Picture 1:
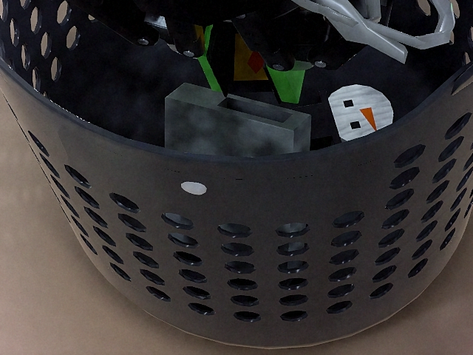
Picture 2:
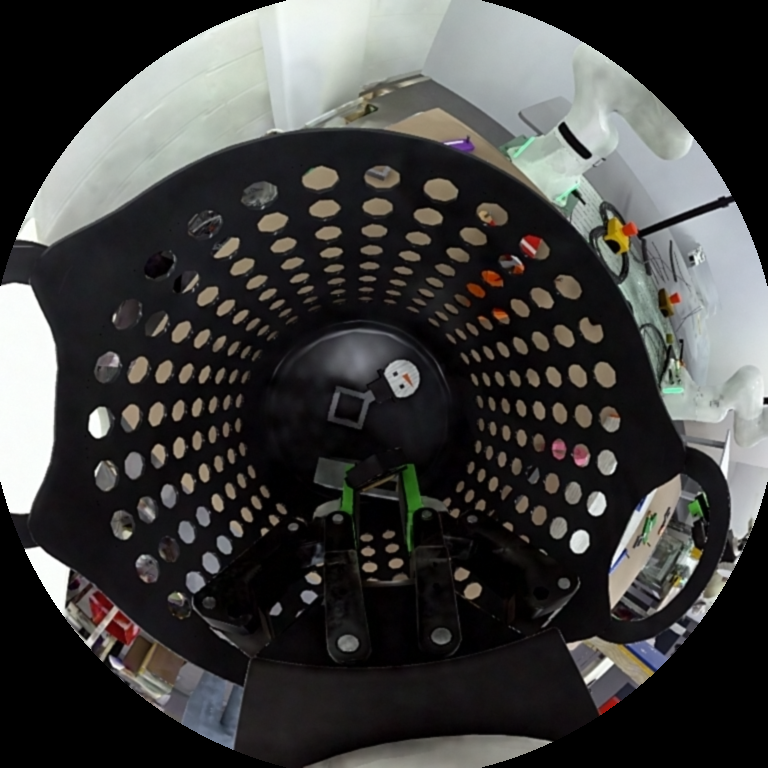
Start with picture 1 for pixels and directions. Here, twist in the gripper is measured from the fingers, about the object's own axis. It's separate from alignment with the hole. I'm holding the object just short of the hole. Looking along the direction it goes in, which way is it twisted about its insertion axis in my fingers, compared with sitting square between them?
Counterclockwise

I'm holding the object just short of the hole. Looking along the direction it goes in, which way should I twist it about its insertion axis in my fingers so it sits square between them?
Clockwise

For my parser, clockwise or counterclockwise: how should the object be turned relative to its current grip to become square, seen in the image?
clockwise

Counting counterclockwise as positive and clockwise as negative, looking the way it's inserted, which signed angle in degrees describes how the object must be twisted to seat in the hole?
-35°

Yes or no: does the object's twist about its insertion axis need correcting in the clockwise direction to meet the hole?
Yes

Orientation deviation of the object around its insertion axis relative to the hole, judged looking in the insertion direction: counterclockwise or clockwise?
counterclockwise
